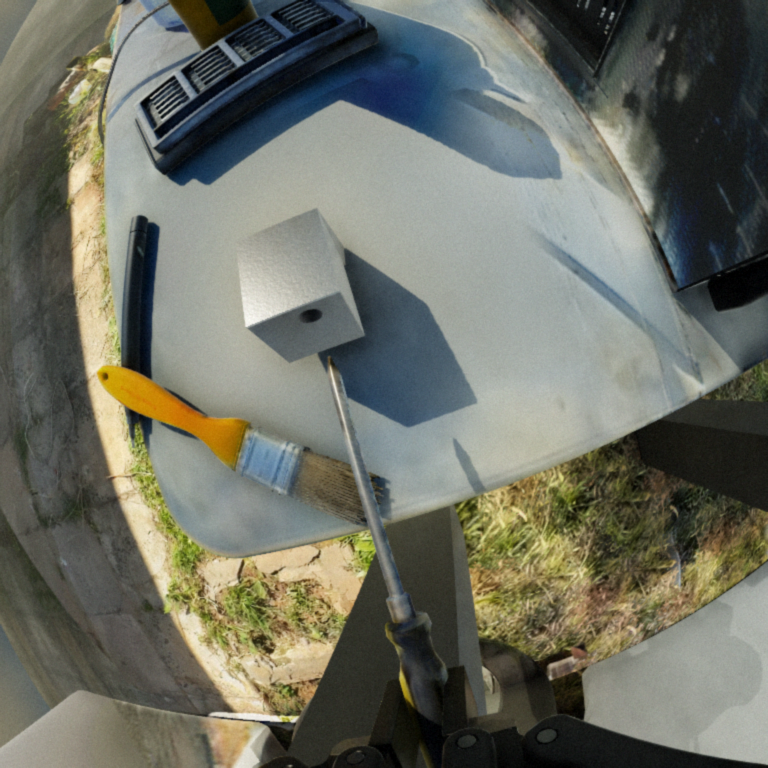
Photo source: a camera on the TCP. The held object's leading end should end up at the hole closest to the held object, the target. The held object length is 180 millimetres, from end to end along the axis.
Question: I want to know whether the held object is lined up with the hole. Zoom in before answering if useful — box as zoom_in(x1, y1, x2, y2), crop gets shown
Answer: zoom_in(250, 300, 400, 450)
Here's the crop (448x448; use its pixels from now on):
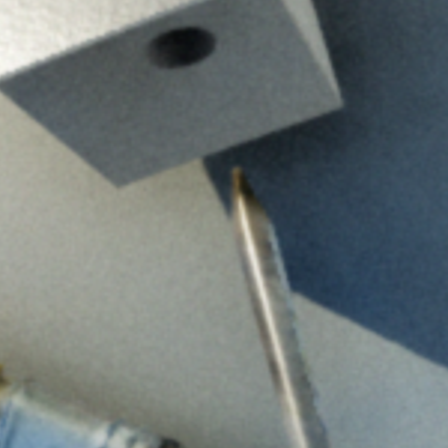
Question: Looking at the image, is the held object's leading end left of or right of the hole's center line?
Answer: right
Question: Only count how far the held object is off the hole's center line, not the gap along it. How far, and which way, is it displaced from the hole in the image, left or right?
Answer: 3.1 mm right
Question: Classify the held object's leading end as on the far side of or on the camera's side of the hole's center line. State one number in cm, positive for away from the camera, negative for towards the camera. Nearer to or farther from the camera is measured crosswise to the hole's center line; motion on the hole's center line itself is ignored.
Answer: 0.29
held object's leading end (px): [237, 169]
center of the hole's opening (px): [180, 48]
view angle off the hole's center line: 59.5°
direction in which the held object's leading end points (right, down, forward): [-0.27, -0.92, 0.30]
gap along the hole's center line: 1.63 cm
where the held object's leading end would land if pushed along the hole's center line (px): [207, 53]
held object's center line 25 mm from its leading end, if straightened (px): [289, 368]
